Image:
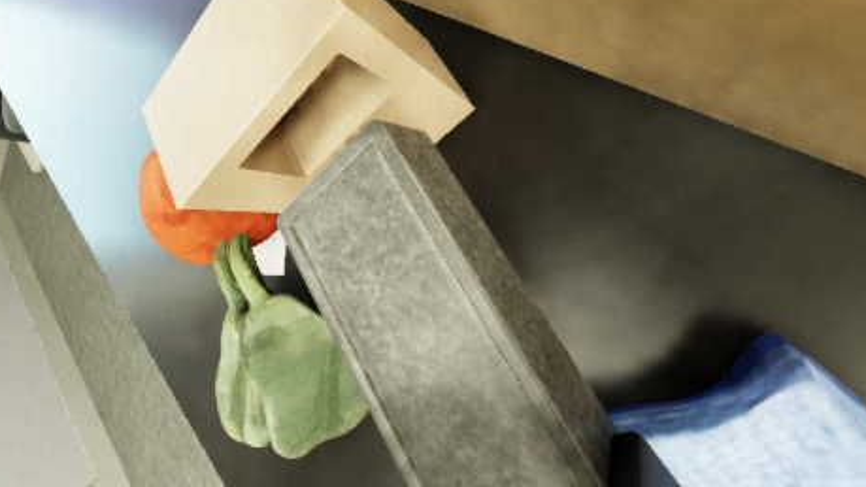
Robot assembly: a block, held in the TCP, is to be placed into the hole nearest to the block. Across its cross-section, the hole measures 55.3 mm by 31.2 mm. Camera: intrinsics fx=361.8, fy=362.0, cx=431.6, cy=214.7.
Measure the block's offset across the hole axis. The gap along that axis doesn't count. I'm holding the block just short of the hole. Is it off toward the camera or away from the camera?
It's off toward the camera.
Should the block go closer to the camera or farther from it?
Farther
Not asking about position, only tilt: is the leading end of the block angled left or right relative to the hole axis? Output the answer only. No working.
Left
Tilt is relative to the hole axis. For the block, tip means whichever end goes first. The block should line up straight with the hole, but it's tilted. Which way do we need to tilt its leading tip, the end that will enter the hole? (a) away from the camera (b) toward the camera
a
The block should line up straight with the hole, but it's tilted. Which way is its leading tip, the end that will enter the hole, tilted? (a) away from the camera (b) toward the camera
b
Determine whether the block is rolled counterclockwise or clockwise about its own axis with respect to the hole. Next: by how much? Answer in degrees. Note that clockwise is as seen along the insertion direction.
Counterclockwise, 3 degrees
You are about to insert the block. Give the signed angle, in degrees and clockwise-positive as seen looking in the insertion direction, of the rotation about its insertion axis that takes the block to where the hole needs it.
+3°
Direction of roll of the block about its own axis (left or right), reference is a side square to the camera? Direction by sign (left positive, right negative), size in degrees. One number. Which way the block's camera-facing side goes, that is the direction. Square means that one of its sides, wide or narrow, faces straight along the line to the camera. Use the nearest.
34
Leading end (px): (350, 173)
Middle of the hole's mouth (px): (319, 126)
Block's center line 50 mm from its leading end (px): (425, 304)
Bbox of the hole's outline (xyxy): [237, 51, 397, 178]
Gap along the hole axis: 23 mm
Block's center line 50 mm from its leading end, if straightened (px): (421, 306)
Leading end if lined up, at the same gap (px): (346, 177)
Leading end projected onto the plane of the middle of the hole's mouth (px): (322, 122)
